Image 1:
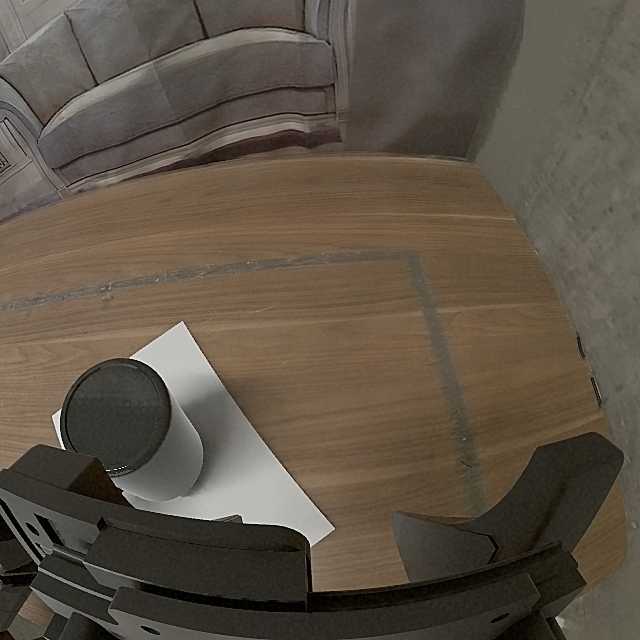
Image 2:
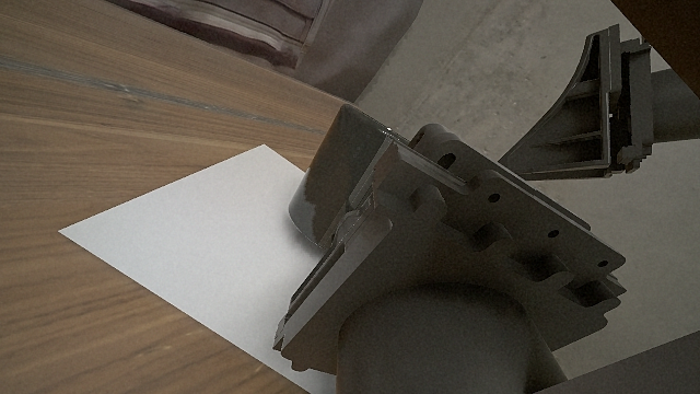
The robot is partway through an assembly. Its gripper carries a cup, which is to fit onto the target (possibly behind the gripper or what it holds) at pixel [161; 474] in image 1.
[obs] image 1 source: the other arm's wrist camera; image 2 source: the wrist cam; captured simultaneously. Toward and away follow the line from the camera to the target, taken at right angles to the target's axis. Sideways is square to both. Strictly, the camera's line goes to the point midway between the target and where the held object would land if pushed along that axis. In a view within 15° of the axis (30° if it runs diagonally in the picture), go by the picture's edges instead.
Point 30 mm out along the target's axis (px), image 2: (342, 233)
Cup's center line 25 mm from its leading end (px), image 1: (148, 447)
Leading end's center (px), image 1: (158, 455)
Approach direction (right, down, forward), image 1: [-0.01, 0.50, 0.86]

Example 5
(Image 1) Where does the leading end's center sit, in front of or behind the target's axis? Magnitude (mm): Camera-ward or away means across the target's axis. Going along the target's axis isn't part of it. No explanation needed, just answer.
3.3 mm in front
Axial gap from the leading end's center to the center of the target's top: 20.0 mm

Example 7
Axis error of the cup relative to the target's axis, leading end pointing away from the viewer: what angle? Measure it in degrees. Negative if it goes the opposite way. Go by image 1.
4

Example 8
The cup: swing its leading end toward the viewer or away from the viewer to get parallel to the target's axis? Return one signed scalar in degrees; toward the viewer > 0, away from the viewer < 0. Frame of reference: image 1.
4
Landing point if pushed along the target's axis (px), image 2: (321, 238)
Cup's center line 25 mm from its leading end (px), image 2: (344, 205)
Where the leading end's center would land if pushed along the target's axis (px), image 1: (166, 457)

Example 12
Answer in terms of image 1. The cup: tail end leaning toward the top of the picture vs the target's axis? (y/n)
Yes

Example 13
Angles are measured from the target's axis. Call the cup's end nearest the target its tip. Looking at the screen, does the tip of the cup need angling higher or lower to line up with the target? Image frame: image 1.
Higher
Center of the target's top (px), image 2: (326, 254)
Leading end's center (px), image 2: (331, 225)

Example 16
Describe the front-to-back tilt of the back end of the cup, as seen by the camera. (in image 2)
Leaning away from the camera
